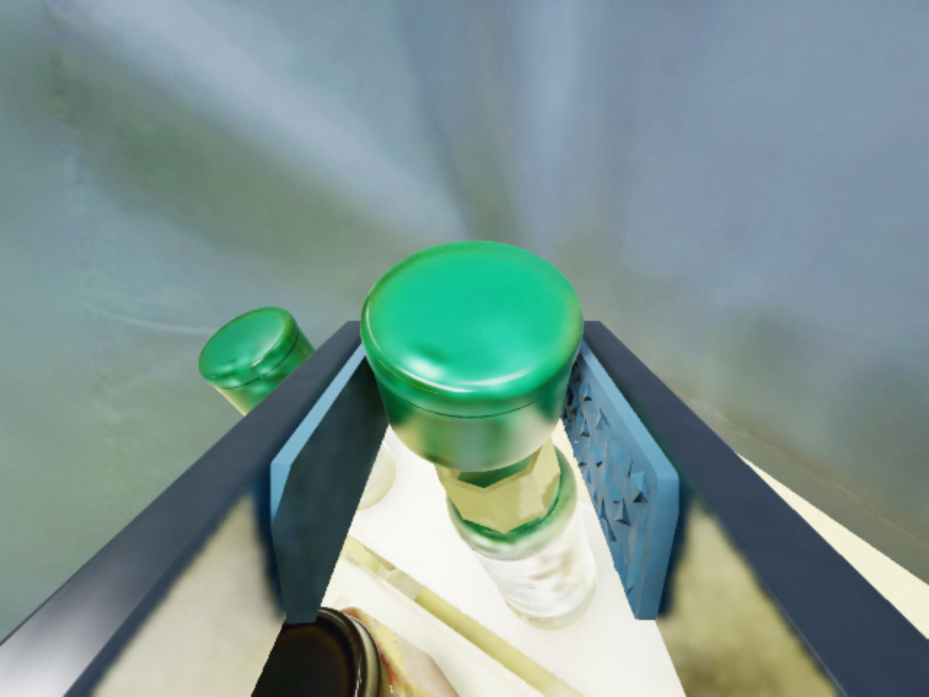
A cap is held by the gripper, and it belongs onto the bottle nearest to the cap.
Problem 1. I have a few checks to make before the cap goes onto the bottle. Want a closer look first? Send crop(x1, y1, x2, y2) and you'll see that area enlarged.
crop(320, 210, 720, 610)
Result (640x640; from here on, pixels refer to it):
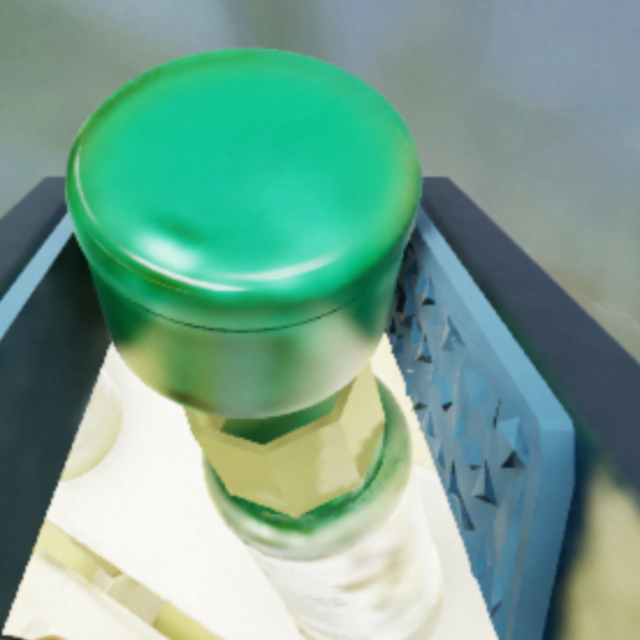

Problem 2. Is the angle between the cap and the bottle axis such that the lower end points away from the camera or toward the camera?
Away

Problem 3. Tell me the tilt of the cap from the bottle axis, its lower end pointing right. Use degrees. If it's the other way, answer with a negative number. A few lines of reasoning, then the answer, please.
Lower end at [245, 288]
20 mm back along its center line: [242, 171]
If it were straight, that would be at [194, 167]
The difference has a component of 41.6 px right
At about 9.82 px/mm, that's 41.6 / 9.82 = 4.2 mm
Its back end leans asin(4.2 / 20) = 12° that way, so its lower end points left
Final answer: -12

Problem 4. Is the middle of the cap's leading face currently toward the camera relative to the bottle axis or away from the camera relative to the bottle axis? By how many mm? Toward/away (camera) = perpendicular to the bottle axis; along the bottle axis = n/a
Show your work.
Lower end at [245, 288], bottle at [265, 360]
Gap along the axis ≈ 20.3 mm
Pushed straight on, it lands at [284, 378]
Its miss has a component of 23.2 px toward the camera
Scale that way ≈ 5.88 px/mm
Offset = 23.2 / 5.88 = 3.9 mm
Final answer: Toward, 3.9 mm
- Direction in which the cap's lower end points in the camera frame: [0.03, 0.65, 0.76]
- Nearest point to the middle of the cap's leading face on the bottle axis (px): [225, 271]
